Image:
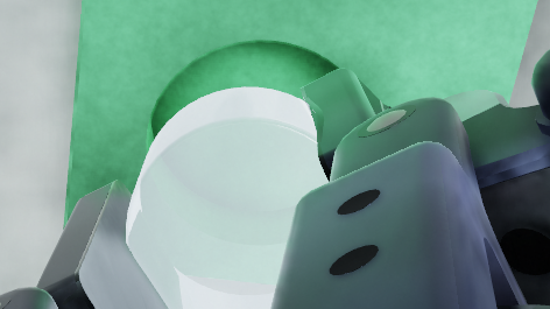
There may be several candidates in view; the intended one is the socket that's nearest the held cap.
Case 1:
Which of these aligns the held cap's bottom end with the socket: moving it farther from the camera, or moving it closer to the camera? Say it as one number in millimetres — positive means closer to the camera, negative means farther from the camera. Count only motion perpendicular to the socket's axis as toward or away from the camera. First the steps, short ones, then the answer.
Leading end at [249, 194], socket at [261, 147]
Gap along the axis ≈ 14.6 mm
Pushed straight in, it lands at [247, 146]
Its miss has a component of 1.5 px closer to the camera
Scale that way ≈ 6.08 px/mm
Offset = 1.5 / 6.08 = 0.2 mm
Final answer: -0.2

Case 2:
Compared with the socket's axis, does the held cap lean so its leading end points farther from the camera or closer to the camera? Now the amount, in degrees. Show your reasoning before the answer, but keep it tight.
Leading end at [249, 194]
10 mm back along its center line: [249, 217]
If it were straight, that would be at [251, 231]
The difference has a component of 13.4 px closer to the camera
At about 6.81 px/mm, that's 13.4 / 6.81 = 2.0 mm
Its tail end leans asin(2.0 / 10) = 12° that way, so its leading end points farther from the camera
Final answer: Farther, 12°
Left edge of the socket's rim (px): [146, 153]
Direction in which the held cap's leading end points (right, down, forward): [-0.06, -0.28, 0.96]
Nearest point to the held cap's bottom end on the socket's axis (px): [264, 194]
